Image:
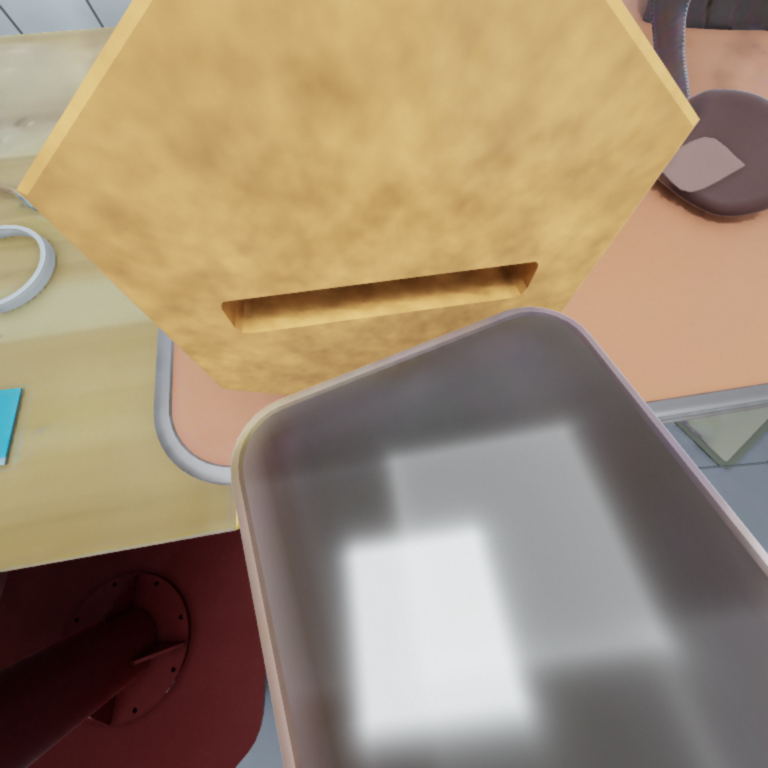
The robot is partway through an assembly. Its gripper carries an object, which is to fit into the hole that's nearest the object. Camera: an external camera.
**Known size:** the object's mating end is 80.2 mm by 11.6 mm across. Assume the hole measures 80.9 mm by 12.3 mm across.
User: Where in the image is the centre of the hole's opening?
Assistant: x=384, y=299
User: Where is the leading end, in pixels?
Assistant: x=396, y=361
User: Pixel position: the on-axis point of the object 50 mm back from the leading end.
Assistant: x=509, y=601
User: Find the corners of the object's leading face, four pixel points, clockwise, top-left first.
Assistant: x=250, y=406, x=528, y=297, x=513, y=325, x=272, y=420
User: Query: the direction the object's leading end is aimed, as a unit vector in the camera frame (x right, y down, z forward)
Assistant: [-0.37, -0.85, 0.38]
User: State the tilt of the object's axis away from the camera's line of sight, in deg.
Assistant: 65°
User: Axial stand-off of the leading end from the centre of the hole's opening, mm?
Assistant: 20 mm
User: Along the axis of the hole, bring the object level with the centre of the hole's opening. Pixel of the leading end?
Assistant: x=383, y=299
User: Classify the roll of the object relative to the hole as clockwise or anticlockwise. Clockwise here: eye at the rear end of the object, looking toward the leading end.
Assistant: Anticlockwise
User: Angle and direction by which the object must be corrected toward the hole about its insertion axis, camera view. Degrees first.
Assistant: 5° clockwise
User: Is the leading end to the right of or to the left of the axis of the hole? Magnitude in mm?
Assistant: Left, 1 mm
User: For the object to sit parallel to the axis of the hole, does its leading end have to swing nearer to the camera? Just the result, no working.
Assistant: No
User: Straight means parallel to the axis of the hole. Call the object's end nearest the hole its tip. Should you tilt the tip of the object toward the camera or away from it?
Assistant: away
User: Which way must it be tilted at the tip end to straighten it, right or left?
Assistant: right
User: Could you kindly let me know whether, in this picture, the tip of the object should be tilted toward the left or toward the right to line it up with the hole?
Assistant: The tip should be tilted toward the right.
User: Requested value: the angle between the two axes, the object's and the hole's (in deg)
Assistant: 13°
